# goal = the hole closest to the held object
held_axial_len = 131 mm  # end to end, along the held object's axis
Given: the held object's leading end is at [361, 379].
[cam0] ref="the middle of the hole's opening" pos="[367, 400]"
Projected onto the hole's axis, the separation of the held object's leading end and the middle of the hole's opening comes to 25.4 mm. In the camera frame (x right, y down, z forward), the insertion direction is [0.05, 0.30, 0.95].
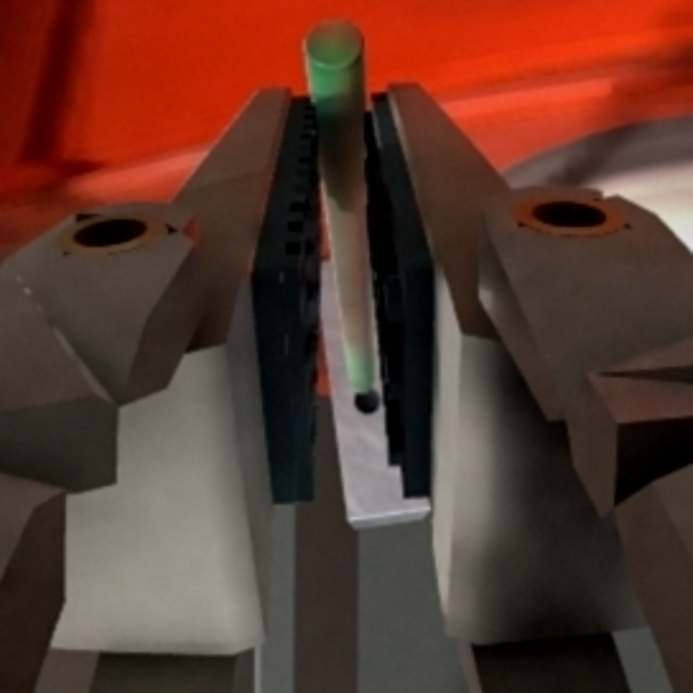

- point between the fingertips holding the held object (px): [342, 170]
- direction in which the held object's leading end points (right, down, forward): [0.04, 0.35, 0.93]
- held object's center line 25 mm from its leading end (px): [358, 348]

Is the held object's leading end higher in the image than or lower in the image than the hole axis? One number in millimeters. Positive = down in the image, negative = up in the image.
-0.4

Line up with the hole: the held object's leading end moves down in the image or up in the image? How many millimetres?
0.4 mm down
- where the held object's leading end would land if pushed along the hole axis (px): [363, 399]

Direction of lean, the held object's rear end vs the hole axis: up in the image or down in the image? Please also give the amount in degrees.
4° up

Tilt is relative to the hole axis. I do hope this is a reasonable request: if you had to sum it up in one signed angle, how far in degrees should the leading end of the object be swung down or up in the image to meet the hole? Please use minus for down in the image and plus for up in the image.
+4°
